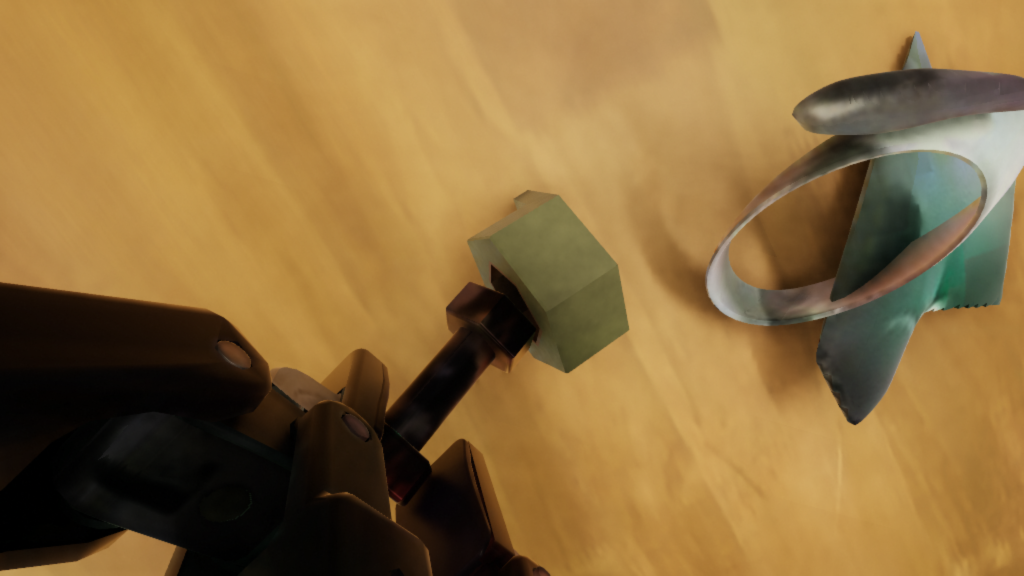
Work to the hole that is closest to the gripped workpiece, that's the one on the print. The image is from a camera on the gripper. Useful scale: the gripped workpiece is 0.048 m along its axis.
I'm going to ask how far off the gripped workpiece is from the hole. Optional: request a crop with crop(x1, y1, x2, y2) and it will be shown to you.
crop(320, 200, 630, 510)
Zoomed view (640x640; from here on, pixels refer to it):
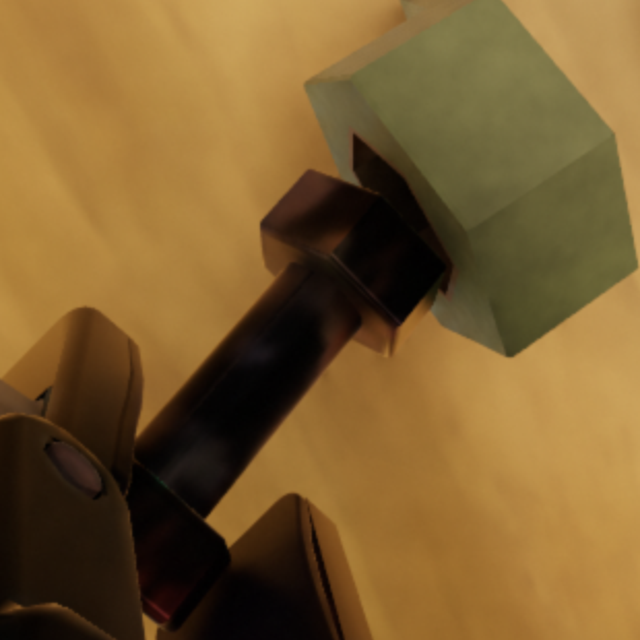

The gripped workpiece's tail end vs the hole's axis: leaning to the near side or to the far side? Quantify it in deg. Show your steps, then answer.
If it were straight, the gripped workpiece would be seen about 78° from end-on
It's seen about 69° from end-on
Its tail end leans 78 - 69 = 9° to the near side, so its leading end points to the far side
Answer: near side, 9°

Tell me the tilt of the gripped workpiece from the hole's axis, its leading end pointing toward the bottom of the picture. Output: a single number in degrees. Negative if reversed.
-16

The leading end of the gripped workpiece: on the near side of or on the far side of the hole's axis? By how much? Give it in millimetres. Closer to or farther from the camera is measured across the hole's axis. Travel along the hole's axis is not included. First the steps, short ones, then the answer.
Leading end at [378, 230], hole at [400, 215]
Gap along the axis ≈ 4.1 mm
Pushed straight in, it lands at [406, 212]
Its miss has a component of 7.2 px to the near side
Scale that way ≈ 1.94 px/mm
Offset = 7.2 / 1.94 = 3.7 mm
Answer: near side, 3.7 mm
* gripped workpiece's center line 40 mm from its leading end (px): [148, 504]
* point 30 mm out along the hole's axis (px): [189, 351]
